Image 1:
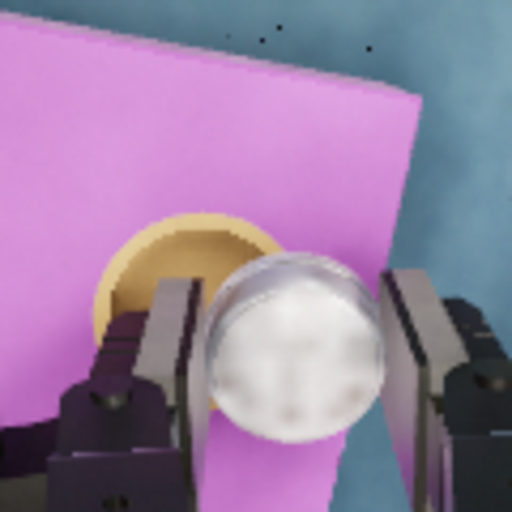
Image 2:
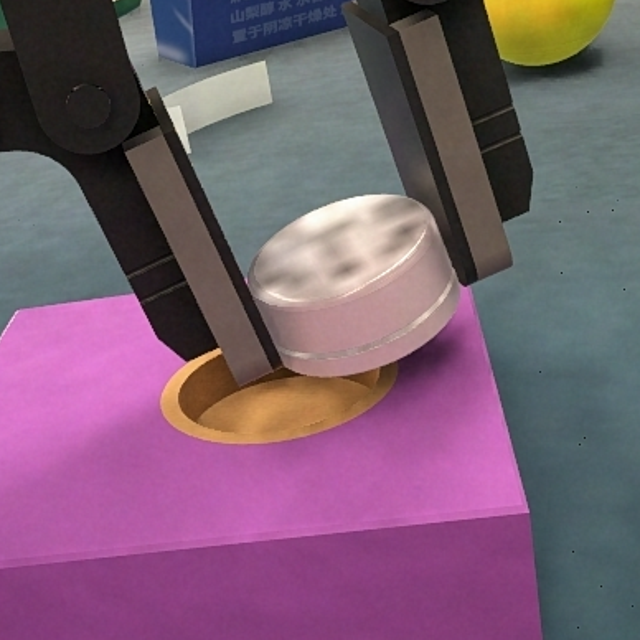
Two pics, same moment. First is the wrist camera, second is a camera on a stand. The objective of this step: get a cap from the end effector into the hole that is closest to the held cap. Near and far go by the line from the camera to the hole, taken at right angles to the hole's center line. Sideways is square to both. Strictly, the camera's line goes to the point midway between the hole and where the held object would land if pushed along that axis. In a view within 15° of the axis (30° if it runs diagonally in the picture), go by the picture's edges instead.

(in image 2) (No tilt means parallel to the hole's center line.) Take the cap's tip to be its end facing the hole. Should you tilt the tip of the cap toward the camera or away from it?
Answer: toward

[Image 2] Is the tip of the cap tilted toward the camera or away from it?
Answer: away

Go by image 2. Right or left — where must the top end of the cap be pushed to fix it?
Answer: It must be pushed to the right.

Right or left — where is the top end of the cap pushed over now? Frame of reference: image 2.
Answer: It is pushed over to the left.
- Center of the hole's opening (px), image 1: (199, 315)
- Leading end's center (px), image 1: (293, 333)
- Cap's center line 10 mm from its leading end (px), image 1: (295, 362)
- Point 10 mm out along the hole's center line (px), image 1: (210, 337)
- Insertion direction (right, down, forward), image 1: [-0.23, -0.11, 0.97]
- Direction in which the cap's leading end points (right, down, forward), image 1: [-0.03, -0.20, 0.98]
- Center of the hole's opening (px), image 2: (278, 380)
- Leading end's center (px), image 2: (364, 315)
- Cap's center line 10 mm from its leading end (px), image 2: (341, 256)
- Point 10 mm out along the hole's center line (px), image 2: (266, 317)
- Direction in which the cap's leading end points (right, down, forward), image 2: [0.36, 0.81, 0.46]
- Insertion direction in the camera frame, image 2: [0.18, 0.91, 0.37]
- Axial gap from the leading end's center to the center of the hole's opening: 8 mm
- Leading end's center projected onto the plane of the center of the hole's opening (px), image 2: (372, 363)
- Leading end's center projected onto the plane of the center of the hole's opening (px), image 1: (281, 316)

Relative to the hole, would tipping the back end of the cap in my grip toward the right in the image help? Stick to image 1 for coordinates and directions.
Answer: Yes
